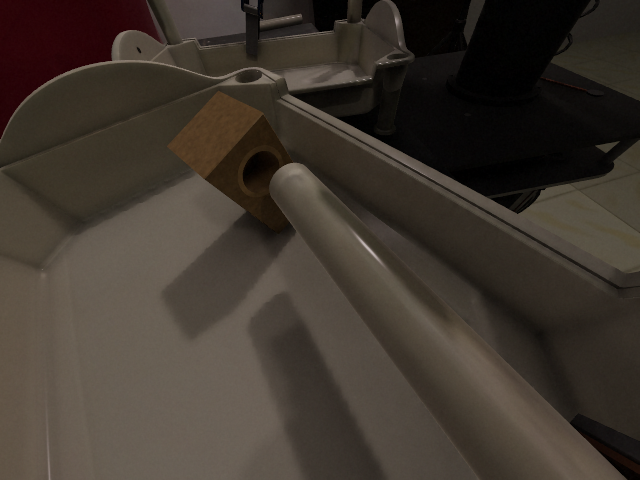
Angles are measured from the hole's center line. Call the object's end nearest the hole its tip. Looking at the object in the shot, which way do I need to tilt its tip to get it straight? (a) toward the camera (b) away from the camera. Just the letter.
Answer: a
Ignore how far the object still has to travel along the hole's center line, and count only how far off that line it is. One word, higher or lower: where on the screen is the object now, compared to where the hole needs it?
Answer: higher
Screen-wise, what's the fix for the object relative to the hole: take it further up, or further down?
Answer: Take it further down on the screen.
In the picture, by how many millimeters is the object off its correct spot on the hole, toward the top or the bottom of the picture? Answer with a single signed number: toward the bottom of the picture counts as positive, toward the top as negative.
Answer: -3.8 mm
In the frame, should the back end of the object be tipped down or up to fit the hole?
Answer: up
